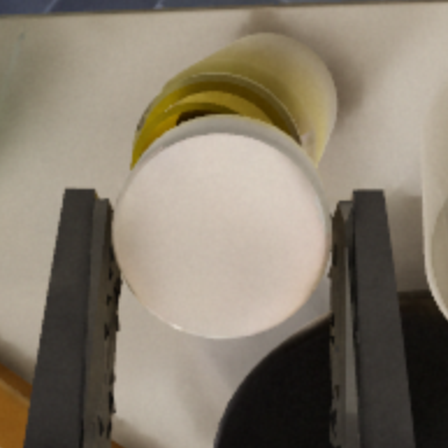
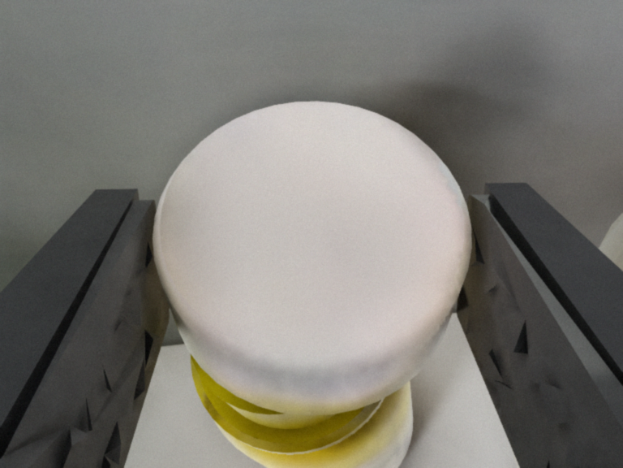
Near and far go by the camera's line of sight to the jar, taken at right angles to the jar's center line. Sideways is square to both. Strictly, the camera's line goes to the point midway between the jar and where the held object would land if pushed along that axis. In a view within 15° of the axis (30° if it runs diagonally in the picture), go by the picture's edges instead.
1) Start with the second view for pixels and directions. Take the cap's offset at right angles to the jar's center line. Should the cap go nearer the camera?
No
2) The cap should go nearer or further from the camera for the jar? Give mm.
Further, 4.6 mm.
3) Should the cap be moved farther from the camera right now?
Yes
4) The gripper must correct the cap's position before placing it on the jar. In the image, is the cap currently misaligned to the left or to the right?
To the right
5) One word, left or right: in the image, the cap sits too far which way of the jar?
right
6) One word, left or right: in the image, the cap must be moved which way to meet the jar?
left
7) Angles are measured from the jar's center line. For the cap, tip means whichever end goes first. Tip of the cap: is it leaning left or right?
Left.
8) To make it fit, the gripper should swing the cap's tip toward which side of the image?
Right
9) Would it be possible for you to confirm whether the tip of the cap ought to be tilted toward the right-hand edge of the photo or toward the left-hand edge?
It ought to be tilted toward the right-hand edge.
